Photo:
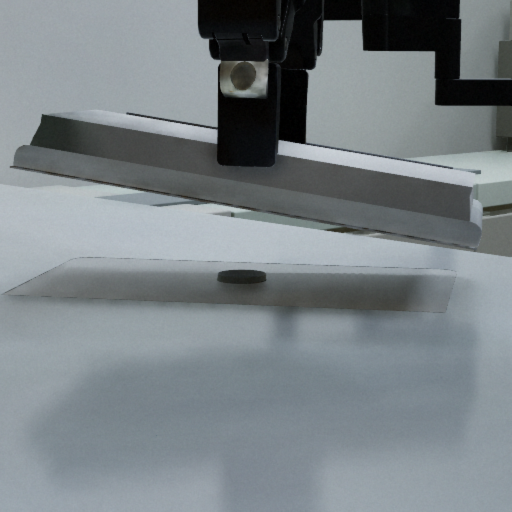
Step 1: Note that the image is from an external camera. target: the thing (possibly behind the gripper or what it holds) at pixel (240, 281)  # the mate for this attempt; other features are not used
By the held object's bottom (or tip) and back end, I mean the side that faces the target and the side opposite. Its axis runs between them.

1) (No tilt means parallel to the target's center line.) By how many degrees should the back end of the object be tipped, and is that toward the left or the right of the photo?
9°, toward the left.
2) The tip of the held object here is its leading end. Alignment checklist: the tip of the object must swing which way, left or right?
right
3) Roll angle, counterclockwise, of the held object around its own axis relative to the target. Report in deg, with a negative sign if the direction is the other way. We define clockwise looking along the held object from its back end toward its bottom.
+1
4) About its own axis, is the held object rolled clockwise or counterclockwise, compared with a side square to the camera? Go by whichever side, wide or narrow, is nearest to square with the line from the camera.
Clockwise
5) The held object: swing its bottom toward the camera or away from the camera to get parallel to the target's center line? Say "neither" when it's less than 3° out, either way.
neither
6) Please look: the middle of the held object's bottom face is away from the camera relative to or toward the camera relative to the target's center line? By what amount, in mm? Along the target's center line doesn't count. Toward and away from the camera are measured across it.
Unclear from this view: somewhere between 10 mm toward and 0 mm. A closer look or another angle would help.
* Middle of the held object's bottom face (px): (260, 195)
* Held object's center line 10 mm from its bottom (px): (264, 171)
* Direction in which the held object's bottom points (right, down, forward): [-0.15, 0.97, 0.17]
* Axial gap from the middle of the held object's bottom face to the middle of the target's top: 37 mm
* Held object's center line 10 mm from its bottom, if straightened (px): (260, 170)
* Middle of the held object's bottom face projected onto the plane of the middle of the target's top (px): (260, 284)
